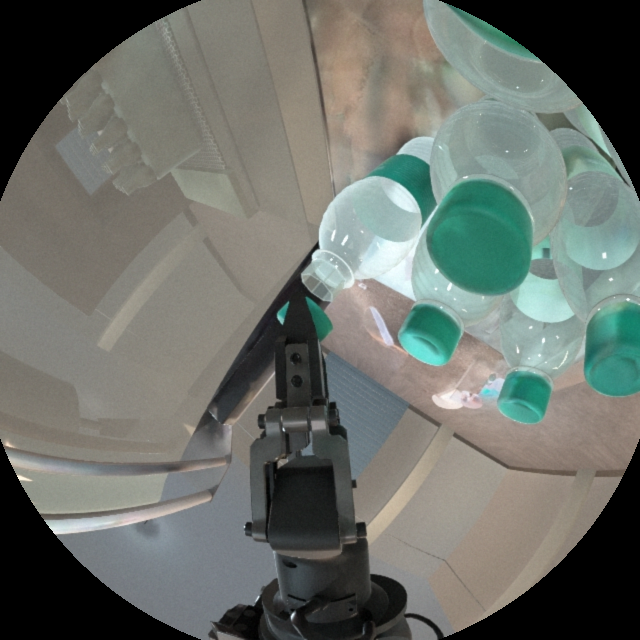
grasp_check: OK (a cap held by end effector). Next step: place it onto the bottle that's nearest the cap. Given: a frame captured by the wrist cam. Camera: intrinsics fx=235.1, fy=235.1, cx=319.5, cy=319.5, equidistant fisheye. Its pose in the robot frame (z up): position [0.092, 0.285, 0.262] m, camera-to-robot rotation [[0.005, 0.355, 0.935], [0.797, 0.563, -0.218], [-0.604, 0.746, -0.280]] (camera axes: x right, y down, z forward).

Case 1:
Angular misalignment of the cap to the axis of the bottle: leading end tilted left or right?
right

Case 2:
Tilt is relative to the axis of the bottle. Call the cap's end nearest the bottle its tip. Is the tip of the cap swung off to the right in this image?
Yes.

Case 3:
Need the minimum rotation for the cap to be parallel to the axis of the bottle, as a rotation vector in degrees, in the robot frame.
[-5, 1, 0]

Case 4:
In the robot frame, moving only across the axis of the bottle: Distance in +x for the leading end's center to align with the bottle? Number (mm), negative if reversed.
-5.9

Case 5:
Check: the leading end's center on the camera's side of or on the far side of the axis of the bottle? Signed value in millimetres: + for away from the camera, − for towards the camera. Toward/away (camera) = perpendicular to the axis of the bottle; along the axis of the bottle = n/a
3.6

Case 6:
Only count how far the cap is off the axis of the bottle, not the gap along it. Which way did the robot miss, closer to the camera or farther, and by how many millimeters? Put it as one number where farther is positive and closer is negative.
+3.6 mm

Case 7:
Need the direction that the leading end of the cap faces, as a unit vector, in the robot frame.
[0.01, 0.09, -1.00]

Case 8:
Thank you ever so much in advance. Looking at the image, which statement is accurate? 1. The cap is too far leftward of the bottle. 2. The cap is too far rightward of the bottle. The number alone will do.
2

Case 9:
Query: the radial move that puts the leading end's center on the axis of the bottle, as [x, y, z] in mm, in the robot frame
[-5.9, -6.9, 0.0]

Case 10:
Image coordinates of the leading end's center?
(314, 312)

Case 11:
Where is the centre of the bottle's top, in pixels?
(316, 287)

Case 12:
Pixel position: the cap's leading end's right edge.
(332, 330)

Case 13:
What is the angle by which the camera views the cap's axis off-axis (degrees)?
74.0 degrees

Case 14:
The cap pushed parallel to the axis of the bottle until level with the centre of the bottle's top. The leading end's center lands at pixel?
(325, 298)

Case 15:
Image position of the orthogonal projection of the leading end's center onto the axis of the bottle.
(304, 301)
